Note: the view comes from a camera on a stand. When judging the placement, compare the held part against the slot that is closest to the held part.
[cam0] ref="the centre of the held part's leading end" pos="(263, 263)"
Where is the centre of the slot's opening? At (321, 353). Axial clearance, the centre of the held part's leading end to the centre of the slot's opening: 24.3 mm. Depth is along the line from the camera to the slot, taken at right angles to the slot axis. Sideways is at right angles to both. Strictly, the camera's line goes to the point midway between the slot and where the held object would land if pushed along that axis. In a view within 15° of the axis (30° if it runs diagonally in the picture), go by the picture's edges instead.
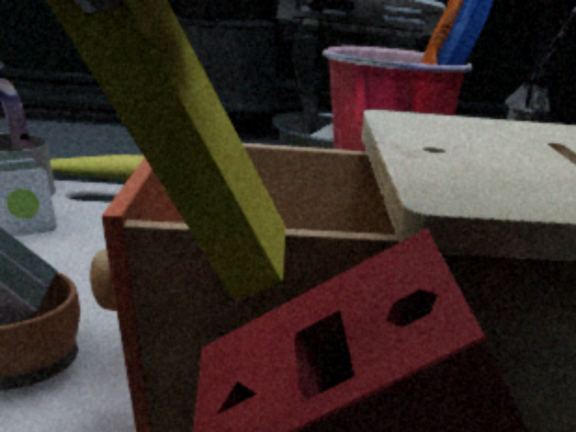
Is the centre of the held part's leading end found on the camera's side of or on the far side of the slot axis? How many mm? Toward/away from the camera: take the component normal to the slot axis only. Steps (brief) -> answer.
Leading end at (263, 263), slot at (321, 353)
Gap along the axis ≈ 24.3 mm
Pushed straight in, it lands at (322, 353)
Its miss has a component of 0.6 px towards the camera
Scale that way ≈ 2.32 px/mm
Offset = 0.6 / 2.32 = 0.3 mm
So: camera's side, 0.3 mm

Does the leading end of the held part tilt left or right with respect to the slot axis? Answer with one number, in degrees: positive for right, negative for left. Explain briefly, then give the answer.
Leading end at (263, 263)
30 mm back along its center line: (177, 113)
If it were straight, that would be at (166, 119)
The difference has a component of 12.3 px right
At about 5.95 px/mm, that's 12.3 / 5.95 = 2.1 mm
Its back end leans asin(2.1 / 30) = 4° that way, so its leading end points left
So: -4

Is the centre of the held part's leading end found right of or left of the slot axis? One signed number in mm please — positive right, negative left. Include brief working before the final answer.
Leading end at (263, 263), slot at (321, 353)
Gap along the axis ≈ 24.3 mm
Pushed straight in, it lands at (322, 353)
Its miss has a component of 1.0 px right
Scale that way ≈ 4.57 px/mm
Offset = 1.0 / 4.57 = 0.2 mm
So: 0.2
